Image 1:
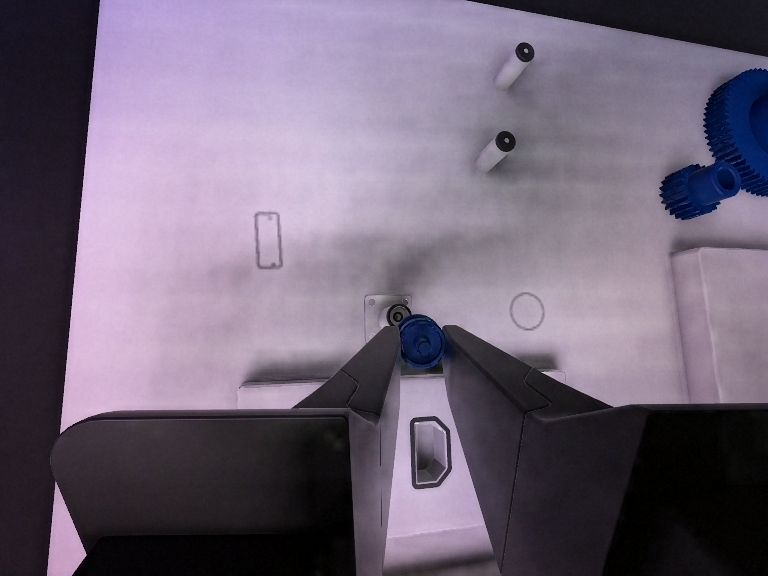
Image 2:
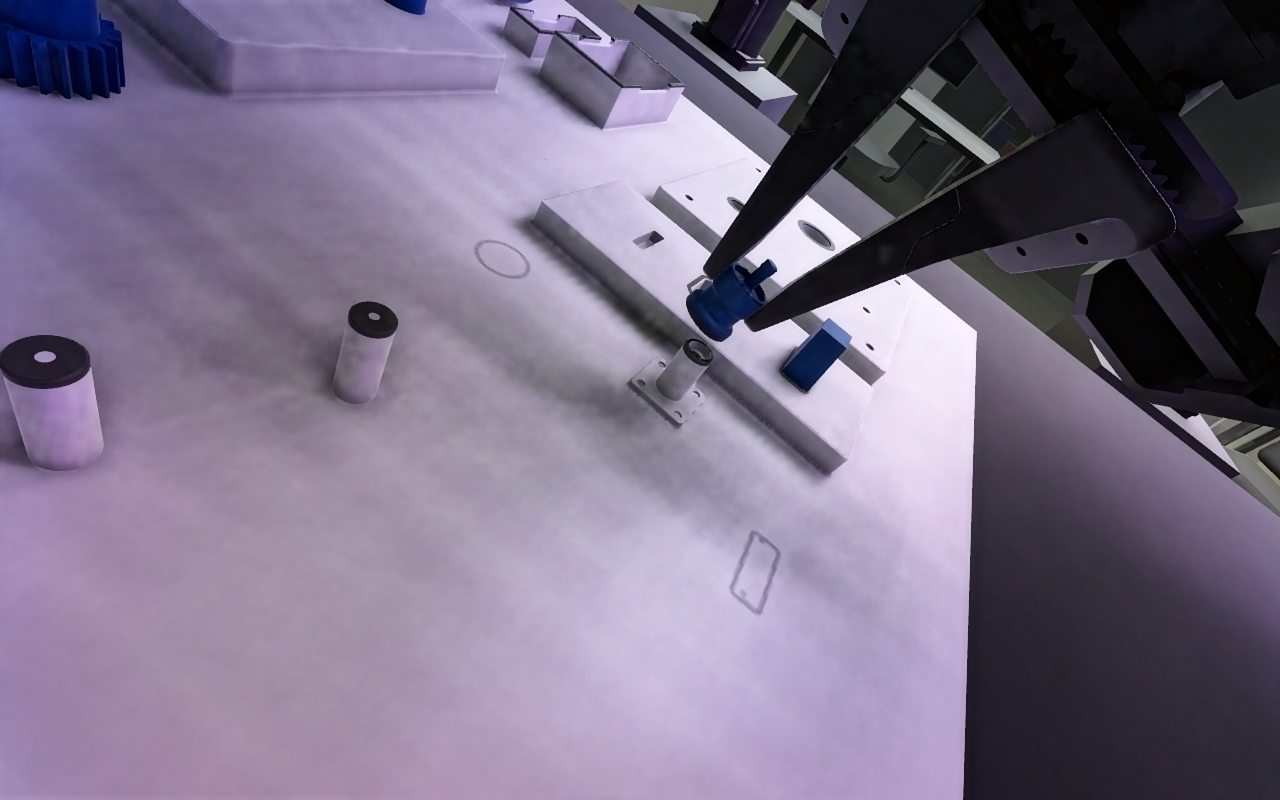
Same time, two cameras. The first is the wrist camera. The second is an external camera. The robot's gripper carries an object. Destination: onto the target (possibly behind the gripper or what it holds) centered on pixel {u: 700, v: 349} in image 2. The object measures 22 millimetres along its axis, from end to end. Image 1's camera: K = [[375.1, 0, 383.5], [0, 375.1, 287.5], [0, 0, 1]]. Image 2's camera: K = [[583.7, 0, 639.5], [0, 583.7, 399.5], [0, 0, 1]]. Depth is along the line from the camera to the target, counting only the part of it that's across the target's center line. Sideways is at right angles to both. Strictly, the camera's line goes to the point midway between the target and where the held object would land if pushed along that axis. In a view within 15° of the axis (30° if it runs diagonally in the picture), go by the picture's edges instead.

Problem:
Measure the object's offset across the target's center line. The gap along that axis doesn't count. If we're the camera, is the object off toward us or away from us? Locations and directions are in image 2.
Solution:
away from us
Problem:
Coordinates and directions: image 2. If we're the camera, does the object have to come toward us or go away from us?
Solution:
toward us
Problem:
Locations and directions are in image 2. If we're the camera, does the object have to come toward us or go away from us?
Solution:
toward us
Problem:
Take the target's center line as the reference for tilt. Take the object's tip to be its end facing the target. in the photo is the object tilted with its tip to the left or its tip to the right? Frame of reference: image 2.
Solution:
left
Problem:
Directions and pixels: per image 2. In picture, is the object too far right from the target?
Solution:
No
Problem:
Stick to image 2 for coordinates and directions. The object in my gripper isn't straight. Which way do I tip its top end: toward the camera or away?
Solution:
Toward the camera.
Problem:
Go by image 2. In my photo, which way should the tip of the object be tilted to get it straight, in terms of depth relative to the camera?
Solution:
Away from the camera
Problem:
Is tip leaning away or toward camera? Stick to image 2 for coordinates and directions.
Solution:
toward
